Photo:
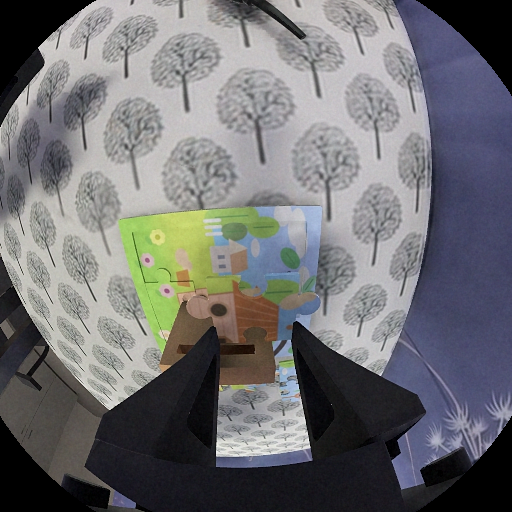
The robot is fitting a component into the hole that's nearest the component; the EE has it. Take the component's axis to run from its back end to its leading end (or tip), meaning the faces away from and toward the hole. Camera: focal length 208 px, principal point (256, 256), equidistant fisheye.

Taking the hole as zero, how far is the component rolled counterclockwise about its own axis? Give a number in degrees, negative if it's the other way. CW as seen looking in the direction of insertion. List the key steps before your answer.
Across its leading end, its midline runs from (217, 341) to (292, 338)
Matched to the hole, that would run from (217, 342) to (292, 338)
So it's rolled about 1° clockwise
Final answer: -1
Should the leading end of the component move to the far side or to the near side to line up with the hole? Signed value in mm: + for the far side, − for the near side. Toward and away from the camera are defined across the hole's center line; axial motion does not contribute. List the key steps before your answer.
Leading end at (255, 341), hole at (215, 349)
Gap along the axis ≈ 10.4 mm
Pushed straight in, it lands at (255, 352)
Its miss has a component of 7.2 px to the near side
Scale that way ≈ 1.26 px/mm
Offset = 7.2 / 1.26 = 5.7 mm
Final answer: 5.7
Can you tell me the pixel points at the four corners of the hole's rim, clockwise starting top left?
(178, 344), (254, 344), (255, 353), (176, 353)
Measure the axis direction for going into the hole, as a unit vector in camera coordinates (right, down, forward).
[0.01, 0.92, 0.40]
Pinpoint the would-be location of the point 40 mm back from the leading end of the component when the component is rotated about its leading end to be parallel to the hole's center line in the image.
(253, 279)
